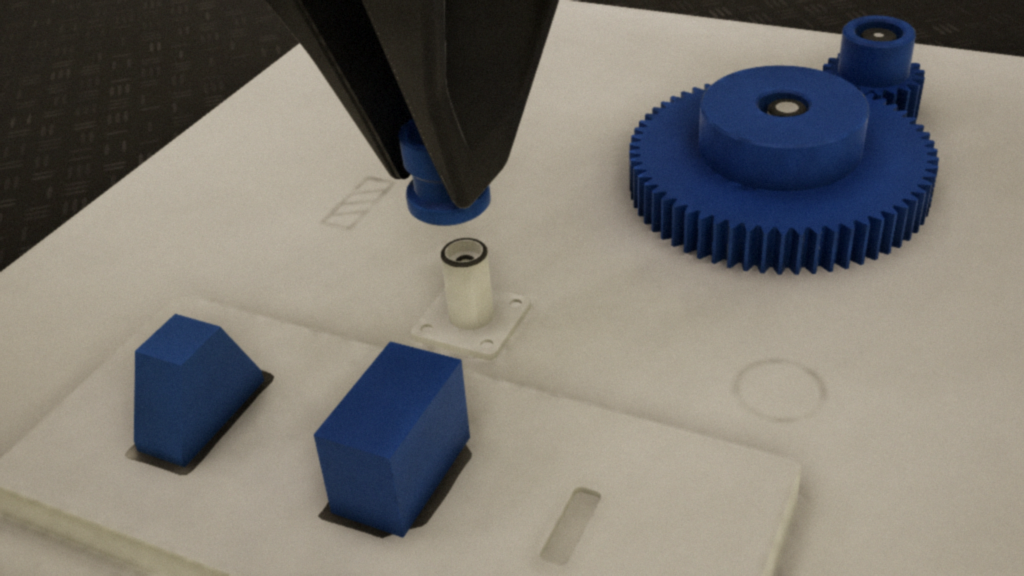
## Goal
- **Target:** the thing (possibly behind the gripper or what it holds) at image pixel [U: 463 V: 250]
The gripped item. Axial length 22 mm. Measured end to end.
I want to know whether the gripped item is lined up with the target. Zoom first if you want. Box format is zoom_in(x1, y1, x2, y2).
zoom_in(400, 150, 540, 290)
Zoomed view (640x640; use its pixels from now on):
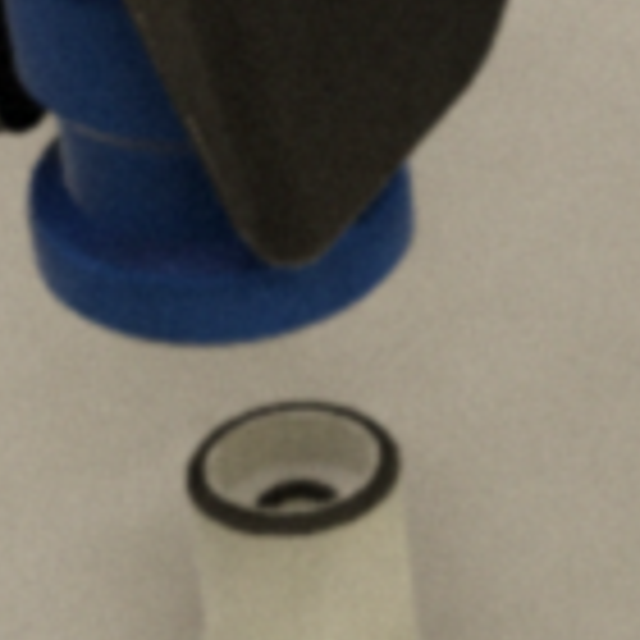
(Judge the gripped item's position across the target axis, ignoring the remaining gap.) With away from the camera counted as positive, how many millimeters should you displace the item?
-3 mm
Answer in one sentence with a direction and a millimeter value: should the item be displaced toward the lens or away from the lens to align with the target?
It should be displaced 3 mm toward the lens.
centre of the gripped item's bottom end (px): (225, 243)
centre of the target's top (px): (291, 460)
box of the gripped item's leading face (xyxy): [35, 138, 415, 354]
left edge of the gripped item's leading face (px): (34, 265)
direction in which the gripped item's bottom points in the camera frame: [0.06, 0.78, 0.62]
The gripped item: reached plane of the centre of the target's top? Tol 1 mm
no
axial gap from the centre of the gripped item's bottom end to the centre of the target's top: 9 mm
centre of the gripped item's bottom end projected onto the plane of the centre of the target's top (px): (248, 426)
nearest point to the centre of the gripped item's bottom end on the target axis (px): (269, 276)
